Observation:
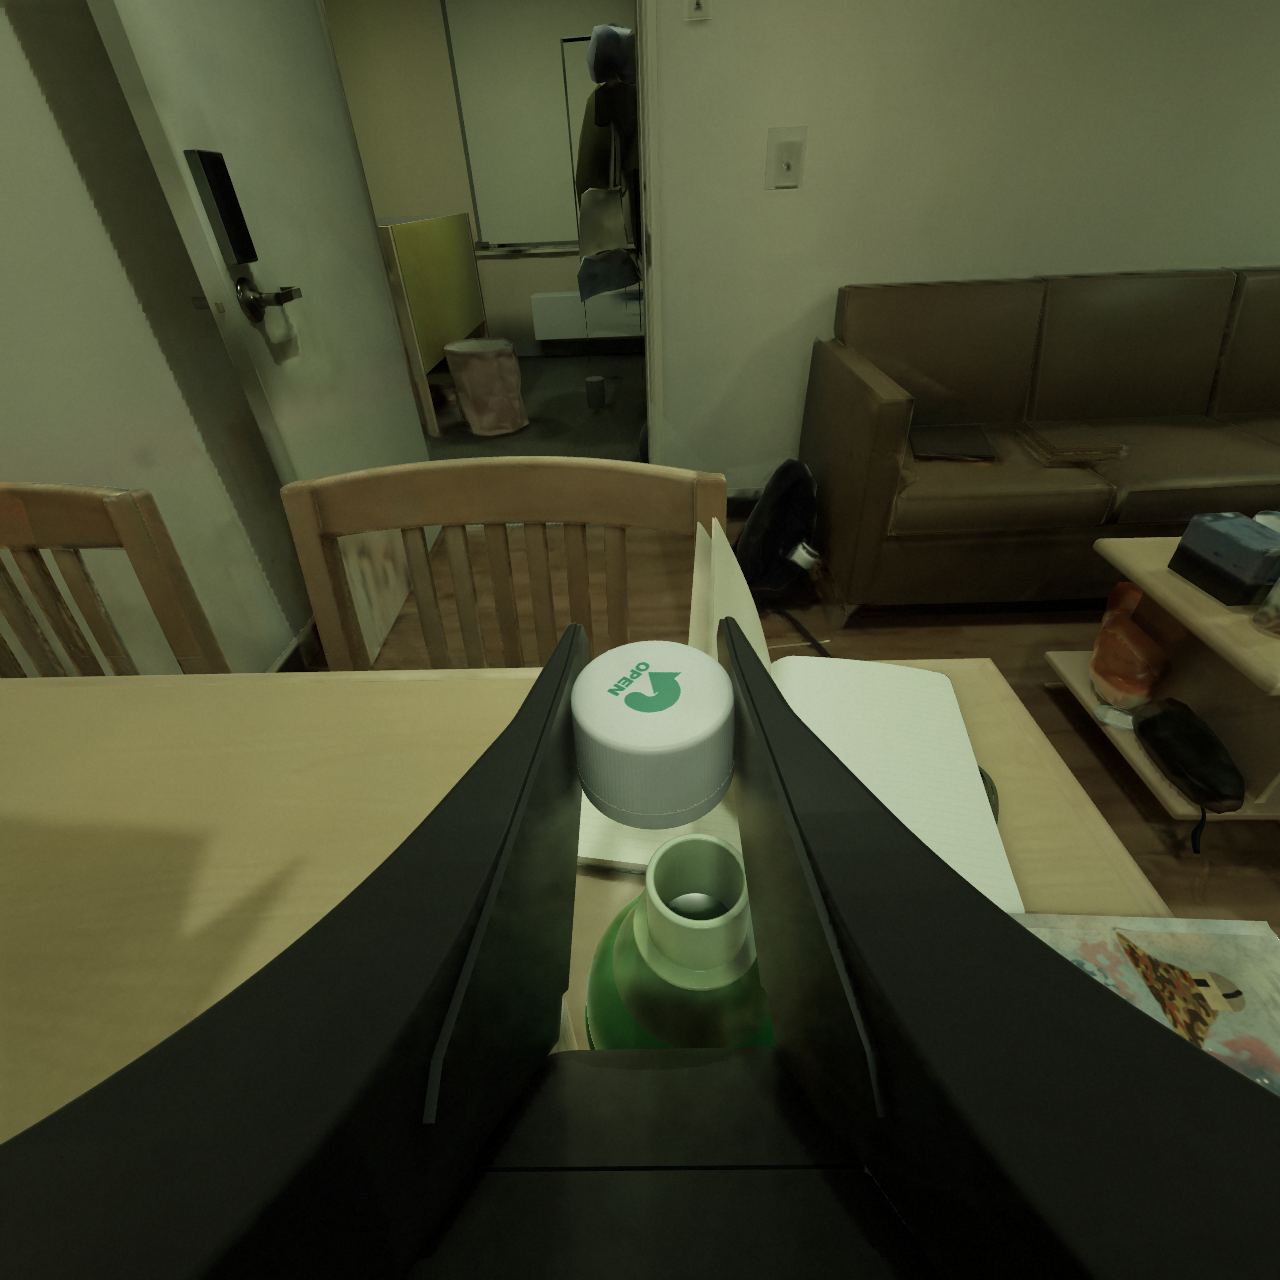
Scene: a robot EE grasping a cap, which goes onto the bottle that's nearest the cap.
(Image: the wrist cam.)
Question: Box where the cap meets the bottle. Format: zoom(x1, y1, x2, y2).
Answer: zoom(470, 630, 860, 1020)
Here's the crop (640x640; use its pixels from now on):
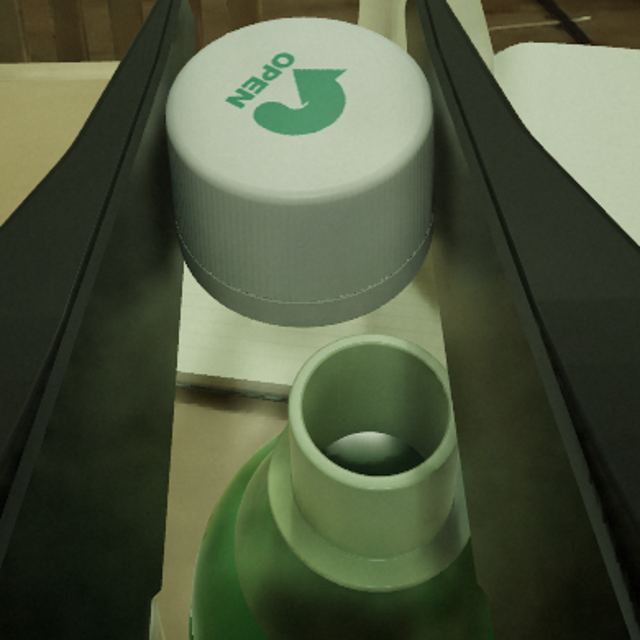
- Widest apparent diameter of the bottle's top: 177 px
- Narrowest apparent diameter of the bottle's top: 157 px
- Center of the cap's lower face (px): (304, 219)
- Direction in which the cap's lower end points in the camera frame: [0.05, 0.78, 0.62]
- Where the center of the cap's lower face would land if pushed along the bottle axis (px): (311, 405)

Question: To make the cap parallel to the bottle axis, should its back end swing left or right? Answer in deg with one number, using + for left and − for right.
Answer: -1

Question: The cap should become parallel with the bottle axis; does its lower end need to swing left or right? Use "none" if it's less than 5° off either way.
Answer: none
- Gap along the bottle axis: 3.93 cm
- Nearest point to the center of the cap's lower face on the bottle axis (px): (379, 219)
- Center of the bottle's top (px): (374, 405)
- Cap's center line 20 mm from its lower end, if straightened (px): (300, 95)
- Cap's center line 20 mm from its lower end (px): (298, 99)
